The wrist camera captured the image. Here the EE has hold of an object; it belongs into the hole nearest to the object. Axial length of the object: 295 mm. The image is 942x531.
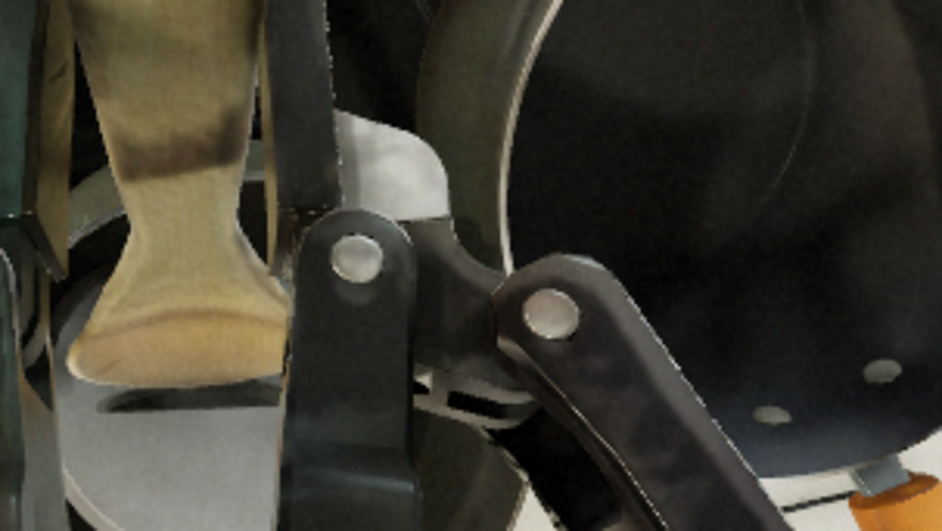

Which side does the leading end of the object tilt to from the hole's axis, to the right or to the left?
right

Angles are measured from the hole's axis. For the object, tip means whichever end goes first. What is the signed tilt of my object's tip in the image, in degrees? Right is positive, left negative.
11°

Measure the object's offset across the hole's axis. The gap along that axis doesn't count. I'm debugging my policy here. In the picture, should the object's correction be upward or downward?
Downward

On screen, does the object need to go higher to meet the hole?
No

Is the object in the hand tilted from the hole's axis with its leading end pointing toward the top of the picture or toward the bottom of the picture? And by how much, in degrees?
down, 1°

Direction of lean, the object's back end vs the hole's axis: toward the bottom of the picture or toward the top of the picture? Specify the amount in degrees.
up, 1°

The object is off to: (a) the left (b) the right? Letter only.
a

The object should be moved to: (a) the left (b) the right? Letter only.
b
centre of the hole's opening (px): (202,393)
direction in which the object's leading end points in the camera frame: [-0.04, 0.37, 0.93]
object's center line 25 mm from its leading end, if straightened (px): (212,359)
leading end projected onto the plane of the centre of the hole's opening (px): (189,387)
